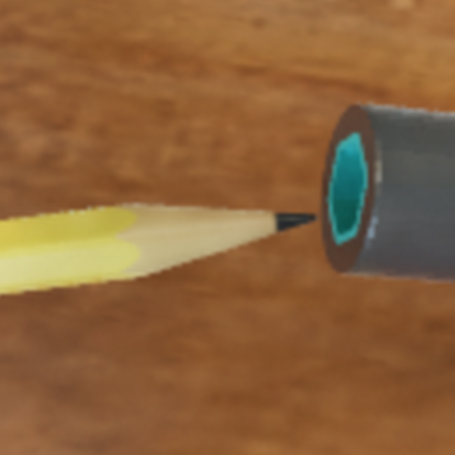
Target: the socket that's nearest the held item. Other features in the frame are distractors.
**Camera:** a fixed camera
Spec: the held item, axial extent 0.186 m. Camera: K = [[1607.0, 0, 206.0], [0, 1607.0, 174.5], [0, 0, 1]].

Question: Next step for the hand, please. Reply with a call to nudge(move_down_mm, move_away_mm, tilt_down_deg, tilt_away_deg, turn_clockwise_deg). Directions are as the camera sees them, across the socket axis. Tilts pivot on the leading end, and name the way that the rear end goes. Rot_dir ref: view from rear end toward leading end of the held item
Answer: nudge(-3.1, 0.4, -13, -16, 0)
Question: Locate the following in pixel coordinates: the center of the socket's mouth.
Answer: (347, 188)
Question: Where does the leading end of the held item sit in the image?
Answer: (318, 217)
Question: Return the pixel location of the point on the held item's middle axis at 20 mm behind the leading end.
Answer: (121, 242)
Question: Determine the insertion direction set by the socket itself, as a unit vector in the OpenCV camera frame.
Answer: [0.97, 0.09, 0.23]
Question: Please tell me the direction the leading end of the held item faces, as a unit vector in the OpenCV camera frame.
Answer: [0.99, -0.13, -0.04]
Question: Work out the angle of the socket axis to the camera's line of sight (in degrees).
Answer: 72
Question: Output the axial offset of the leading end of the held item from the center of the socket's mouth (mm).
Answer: 2.9
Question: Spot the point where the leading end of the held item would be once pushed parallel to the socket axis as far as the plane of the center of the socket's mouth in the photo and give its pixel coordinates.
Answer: (345, 219)
